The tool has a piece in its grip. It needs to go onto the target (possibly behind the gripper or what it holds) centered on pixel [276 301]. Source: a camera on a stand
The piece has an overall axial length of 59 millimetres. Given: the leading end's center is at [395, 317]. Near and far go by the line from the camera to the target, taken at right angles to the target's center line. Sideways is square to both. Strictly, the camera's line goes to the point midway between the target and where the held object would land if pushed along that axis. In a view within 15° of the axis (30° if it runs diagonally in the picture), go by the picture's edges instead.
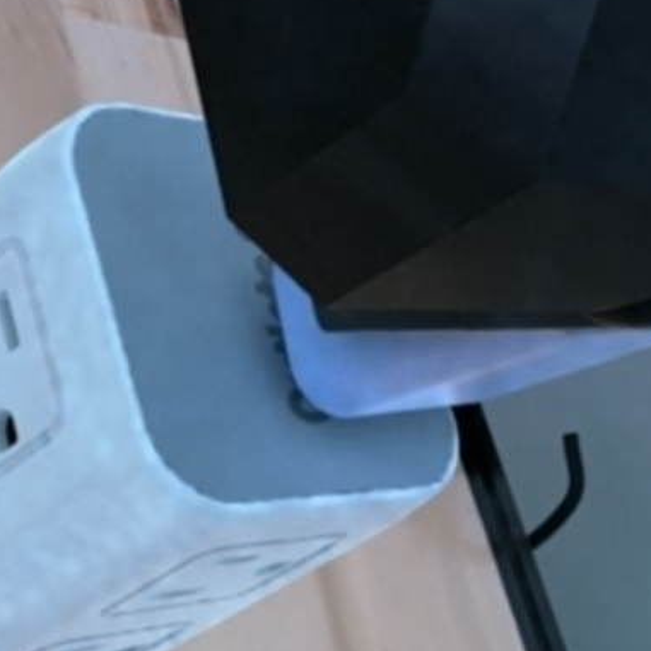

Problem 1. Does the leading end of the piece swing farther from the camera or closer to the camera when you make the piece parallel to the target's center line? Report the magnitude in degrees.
closer, 9.7 degrees
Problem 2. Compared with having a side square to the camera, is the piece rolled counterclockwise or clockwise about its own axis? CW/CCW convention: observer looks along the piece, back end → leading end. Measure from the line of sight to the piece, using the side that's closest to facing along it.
clockwise
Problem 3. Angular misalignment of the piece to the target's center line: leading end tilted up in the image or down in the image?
up
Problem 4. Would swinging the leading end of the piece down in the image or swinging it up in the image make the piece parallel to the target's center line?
down
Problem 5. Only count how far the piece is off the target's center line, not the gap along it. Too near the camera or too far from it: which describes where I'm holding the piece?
Too far from it.
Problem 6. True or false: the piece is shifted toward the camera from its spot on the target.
False
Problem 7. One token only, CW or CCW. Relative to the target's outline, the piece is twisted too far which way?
CCW
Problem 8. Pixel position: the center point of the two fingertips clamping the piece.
[439, 304]
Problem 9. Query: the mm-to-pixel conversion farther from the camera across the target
4.7
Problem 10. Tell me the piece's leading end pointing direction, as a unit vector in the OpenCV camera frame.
[-0.69, 0.29, 0.66]
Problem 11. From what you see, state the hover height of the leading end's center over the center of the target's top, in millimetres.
7.1 mm
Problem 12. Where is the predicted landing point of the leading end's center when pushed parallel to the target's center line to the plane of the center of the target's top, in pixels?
[362, 339]
